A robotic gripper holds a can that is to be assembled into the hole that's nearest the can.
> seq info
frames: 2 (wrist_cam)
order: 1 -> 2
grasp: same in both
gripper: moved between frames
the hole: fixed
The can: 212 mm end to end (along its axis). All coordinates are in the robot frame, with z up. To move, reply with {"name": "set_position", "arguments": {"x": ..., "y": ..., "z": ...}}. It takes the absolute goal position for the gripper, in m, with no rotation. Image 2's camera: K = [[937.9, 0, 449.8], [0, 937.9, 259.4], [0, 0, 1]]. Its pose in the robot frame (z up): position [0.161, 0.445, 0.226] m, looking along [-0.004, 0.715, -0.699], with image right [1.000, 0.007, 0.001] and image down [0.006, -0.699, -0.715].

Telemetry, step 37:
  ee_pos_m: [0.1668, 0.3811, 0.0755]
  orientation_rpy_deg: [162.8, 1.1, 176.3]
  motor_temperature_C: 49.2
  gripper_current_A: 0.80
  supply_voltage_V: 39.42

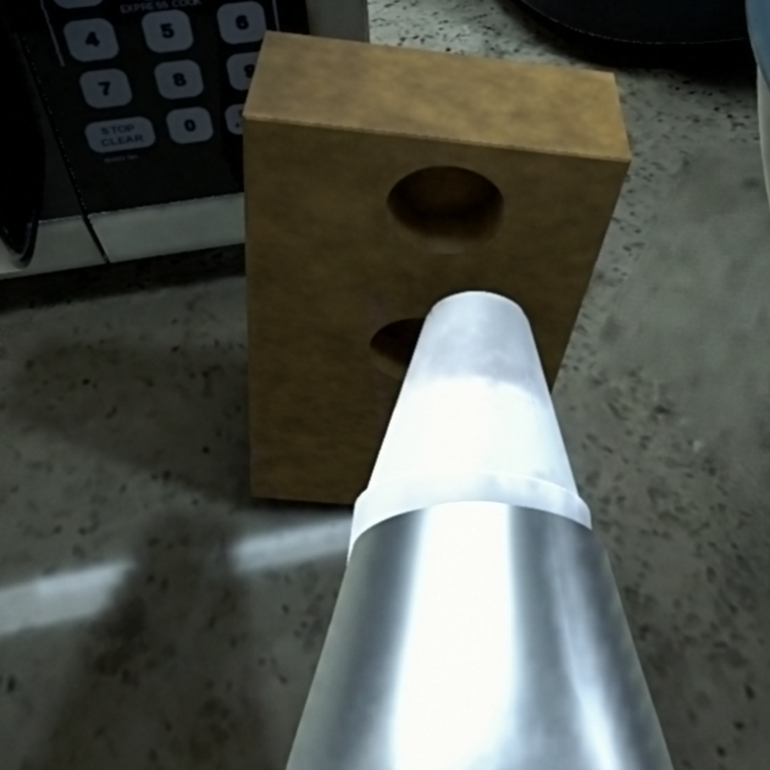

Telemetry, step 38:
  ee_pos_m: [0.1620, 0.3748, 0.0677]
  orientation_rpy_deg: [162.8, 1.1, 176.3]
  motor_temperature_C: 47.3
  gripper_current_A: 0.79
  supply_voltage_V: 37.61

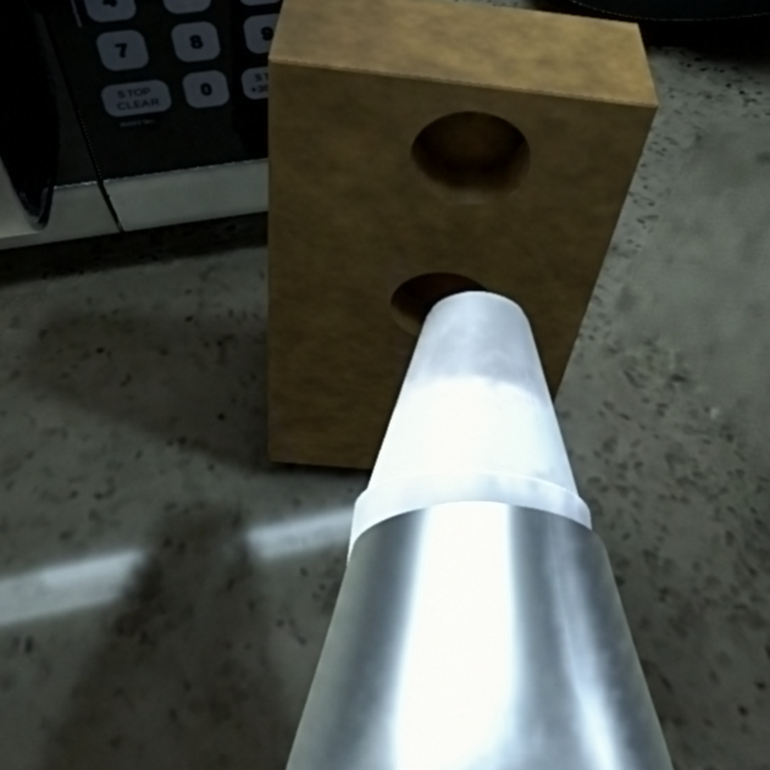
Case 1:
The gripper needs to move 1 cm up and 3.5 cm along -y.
{"name": "set_position", "arguments": {"x": 0.1620, "y": 0.3398, "z": 0.0777}}
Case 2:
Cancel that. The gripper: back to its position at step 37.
{"name": "set_position", "arguments": {"x": 0.1668, "y": 0.3811, "z": 0.0755}}
